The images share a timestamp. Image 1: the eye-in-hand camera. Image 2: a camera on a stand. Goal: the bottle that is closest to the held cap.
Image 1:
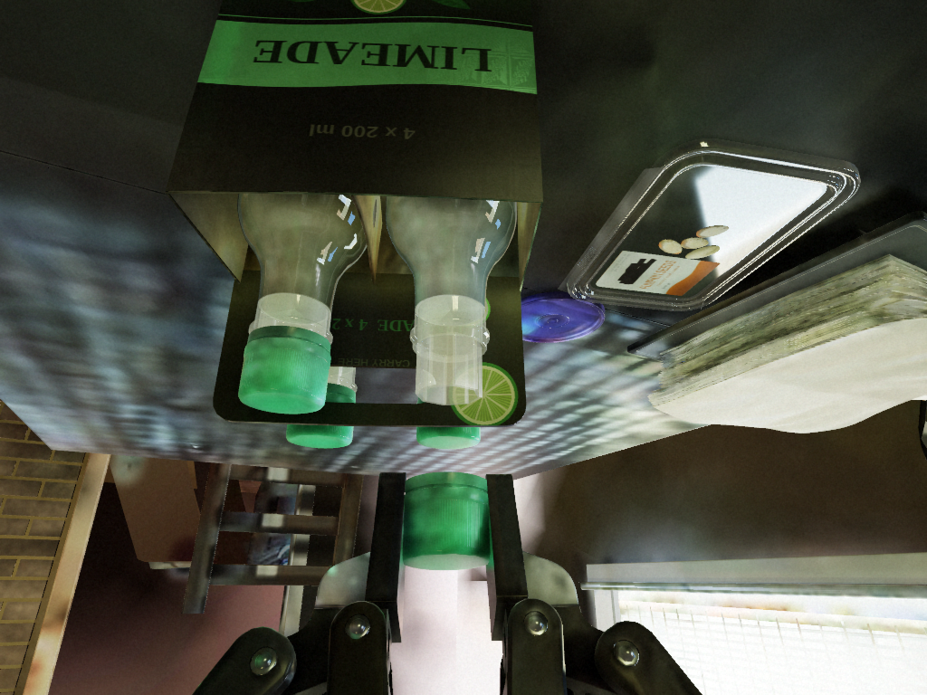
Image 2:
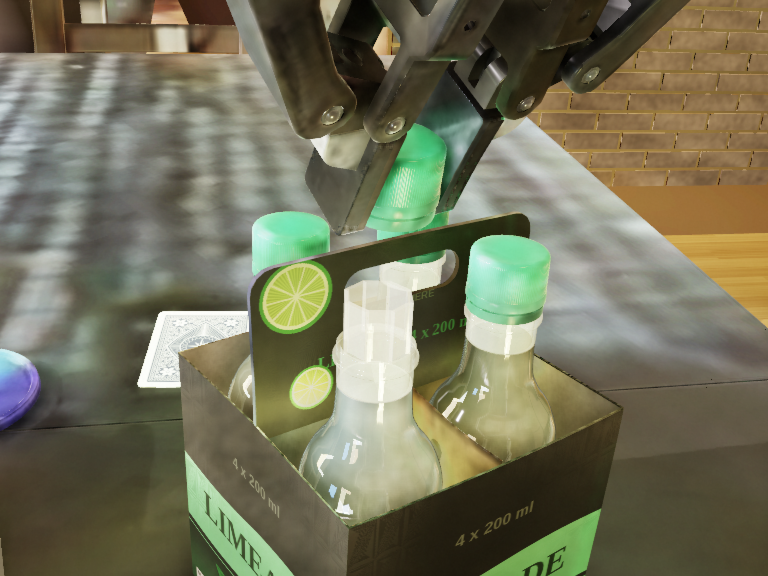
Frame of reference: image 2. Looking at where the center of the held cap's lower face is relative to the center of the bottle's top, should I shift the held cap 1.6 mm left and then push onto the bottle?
No. Tilt the held cap's rear end 4.9° left and 7.8° away from the camera, pivoting on its leading end. Then make that move, and guide it straight on.
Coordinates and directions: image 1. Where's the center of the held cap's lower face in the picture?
[446, 486]
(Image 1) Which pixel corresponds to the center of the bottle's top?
[449, 395]
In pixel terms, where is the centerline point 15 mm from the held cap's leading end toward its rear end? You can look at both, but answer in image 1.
[446, 540]
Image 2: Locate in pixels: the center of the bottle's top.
[378, 295]
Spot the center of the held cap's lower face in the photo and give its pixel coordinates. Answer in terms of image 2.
[388, 207]
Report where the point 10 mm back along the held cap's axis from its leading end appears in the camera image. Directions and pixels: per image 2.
[393, 175]
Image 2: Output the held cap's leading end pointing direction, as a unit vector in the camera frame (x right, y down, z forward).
[-0.13, 0.81, 0.57]
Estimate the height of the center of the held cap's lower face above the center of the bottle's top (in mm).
27.9
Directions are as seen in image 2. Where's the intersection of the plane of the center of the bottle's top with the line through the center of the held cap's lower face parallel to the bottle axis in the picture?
[384, 298]
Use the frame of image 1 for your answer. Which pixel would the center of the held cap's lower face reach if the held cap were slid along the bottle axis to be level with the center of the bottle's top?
[447, 393]
